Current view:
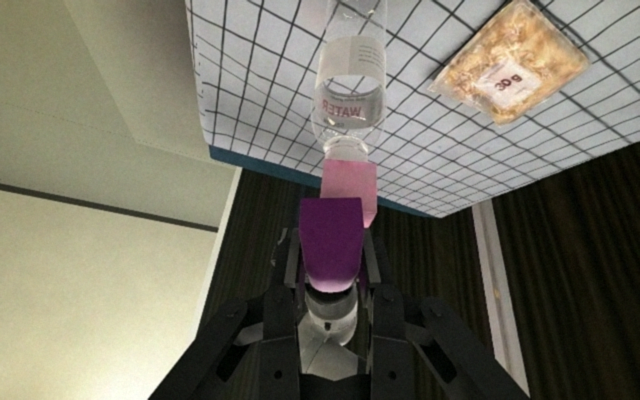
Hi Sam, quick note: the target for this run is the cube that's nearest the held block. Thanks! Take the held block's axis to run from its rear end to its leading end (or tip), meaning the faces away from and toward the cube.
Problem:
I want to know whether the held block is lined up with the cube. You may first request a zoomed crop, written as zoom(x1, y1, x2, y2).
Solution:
zoom(250, 180, 400, 330)
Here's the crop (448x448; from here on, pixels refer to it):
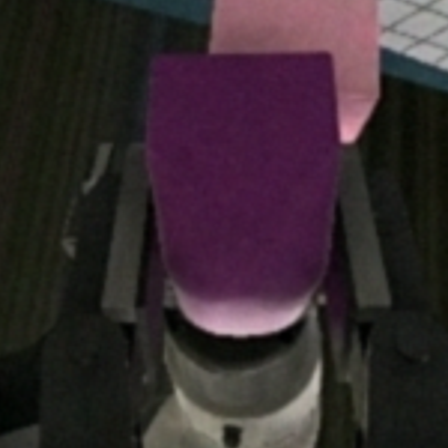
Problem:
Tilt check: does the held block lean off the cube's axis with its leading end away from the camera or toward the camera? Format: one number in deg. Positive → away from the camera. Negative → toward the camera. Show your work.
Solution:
If it were straight, the held block would be seen about 71° from end-on
It's seen about 67° from end-on
Its rear end leans 71 - 67 = 4° toward the camera, so its leading end points away from the camera
=> +4
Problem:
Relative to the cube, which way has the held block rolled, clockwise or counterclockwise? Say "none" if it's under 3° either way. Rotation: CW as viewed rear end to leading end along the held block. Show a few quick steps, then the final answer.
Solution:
Across its leading end, its midline runs from (165,126) to (318,124)
Matched to the cube, that would run from (165,126) to (318,125)
So it's rolled about 1° counterclockwise
=> none
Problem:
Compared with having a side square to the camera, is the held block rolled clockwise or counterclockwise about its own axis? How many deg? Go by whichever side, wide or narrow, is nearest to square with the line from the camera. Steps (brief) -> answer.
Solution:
Across its leading end, its midline runs from (165,126) to (318,124)
Square to the camera, that would run from (166,127) to (318,124)
So it's rolled about 1° clockwise
=> Clockwise, 1°
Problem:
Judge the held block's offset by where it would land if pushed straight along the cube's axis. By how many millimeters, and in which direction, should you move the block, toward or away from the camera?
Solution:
7.8 mm away from the camera
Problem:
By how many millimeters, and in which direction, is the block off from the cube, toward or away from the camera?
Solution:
7.8 mm toward the camera
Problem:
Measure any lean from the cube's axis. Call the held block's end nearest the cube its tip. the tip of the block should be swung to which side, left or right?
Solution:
right
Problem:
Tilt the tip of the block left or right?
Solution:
Right
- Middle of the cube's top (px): (284,122)
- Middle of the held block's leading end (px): (242,125)
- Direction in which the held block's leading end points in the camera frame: [0.00, -0.88, 0.48]
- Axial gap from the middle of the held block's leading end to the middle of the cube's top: 4.2 mm
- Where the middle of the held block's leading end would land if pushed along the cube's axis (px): (244,106)
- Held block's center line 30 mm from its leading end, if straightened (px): (227,277)
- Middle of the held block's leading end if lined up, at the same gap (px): (282,141)
